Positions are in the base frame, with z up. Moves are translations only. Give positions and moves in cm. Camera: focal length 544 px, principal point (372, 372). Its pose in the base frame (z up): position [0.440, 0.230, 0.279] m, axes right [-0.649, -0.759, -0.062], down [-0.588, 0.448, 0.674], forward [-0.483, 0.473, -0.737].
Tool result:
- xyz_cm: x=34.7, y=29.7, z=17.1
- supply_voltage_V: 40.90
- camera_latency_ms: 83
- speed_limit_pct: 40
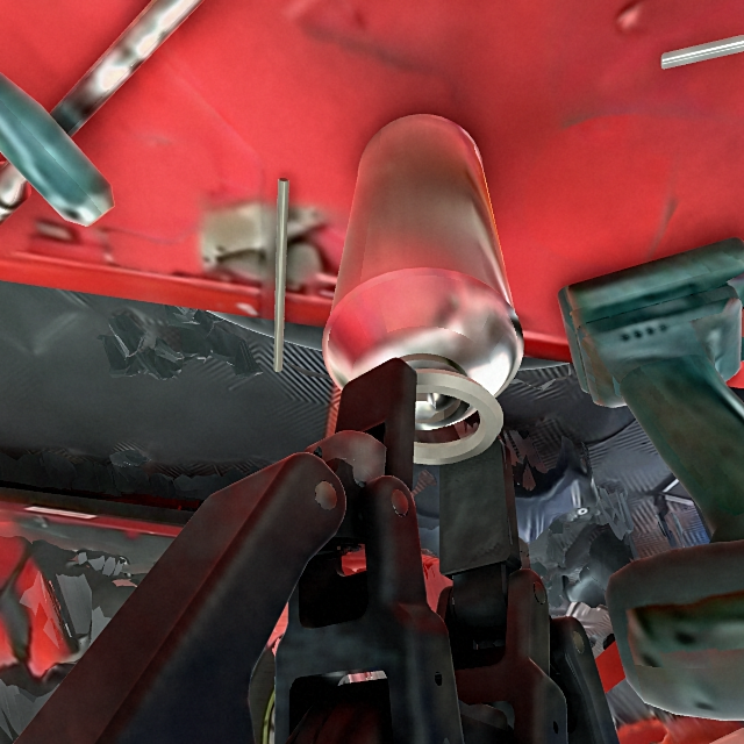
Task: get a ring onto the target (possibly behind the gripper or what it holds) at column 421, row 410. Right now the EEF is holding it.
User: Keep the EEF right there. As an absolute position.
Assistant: x=34.7, y=29.7, z=17.1
